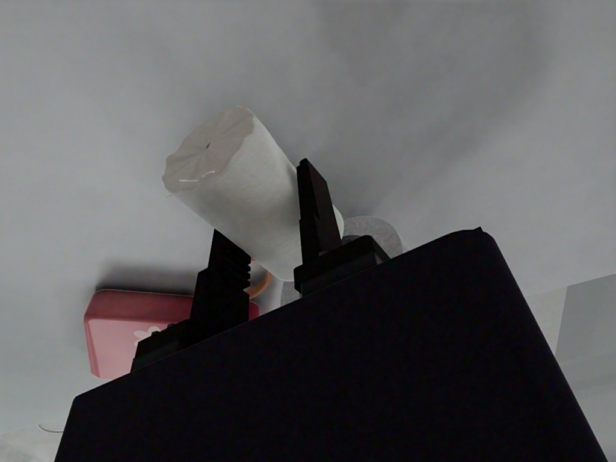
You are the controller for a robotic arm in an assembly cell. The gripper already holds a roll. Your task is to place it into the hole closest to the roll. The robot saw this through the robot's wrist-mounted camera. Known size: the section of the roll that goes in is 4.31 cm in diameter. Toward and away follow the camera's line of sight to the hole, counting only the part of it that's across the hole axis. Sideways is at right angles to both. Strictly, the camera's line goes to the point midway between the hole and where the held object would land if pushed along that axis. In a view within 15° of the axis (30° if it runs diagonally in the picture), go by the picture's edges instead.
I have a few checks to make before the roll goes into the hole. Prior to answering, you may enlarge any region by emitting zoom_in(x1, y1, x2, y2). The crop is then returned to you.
zoom_in(110, 90, 410, 390)
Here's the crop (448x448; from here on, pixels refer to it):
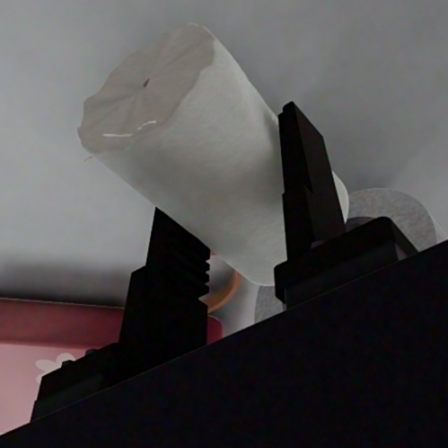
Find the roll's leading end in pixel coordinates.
(291, 227)
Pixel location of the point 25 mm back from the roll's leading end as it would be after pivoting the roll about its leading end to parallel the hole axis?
(241, 178)
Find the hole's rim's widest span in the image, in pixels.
139
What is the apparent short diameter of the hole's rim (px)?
91
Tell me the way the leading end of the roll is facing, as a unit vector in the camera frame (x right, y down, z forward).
[0.55, 0.55, 0.63]
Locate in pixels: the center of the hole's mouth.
(337, 272)
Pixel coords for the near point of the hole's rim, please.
(373, 307)
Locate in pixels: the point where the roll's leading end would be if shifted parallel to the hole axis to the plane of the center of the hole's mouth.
(338, 272)
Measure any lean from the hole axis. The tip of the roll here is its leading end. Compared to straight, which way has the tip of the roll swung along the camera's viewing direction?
Away from the camera
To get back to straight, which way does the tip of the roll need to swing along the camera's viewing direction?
Toward the camera
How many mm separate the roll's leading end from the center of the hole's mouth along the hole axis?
27.2 mm
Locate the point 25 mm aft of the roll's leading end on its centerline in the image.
(243, 181)
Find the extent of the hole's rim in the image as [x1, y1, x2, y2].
[281, 216, 398, 335]
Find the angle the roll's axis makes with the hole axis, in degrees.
5
